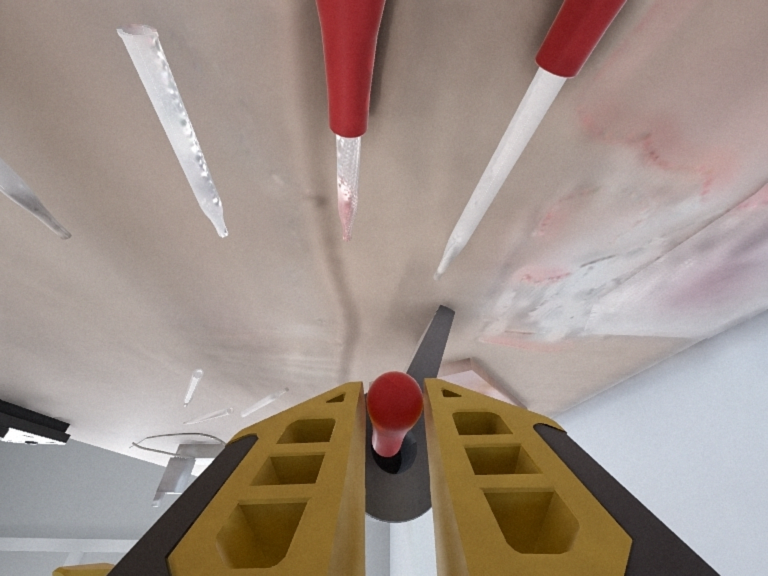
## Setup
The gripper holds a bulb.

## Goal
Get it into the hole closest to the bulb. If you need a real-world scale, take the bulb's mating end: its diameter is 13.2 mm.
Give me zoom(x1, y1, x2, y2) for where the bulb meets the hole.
zoom(300, 360, 460, 520)
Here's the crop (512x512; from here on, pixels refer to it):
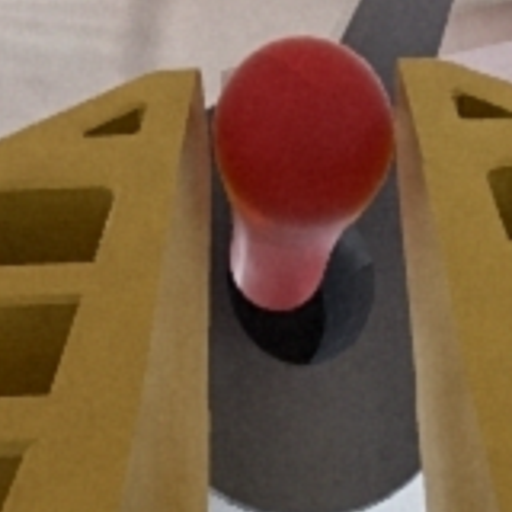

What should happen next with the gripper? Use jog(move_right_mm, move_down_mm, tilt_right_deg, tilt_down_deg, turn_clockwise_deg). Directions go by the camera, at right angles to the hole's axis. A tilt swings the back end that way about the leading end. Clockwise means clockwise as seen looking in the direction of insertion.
jog(3.9, 0.7, 7, 7, 0)
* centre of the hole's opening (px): (301, 276)
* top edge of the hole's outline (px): (300, 195)
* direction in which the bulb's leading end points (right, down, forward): [-0.06, 0.71, 0.70]
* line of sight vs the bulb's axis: 18 degrees
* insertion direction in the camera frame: [-0.19, 0.61, 0.77]
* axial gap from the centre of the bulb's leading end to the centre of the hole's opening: 5 mm
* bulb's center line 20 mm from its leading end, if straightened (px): (318, 217)
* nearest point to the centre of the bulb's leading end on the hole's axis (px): (311, 268)
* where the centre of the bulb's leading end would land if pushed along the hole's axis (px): (268, 268)
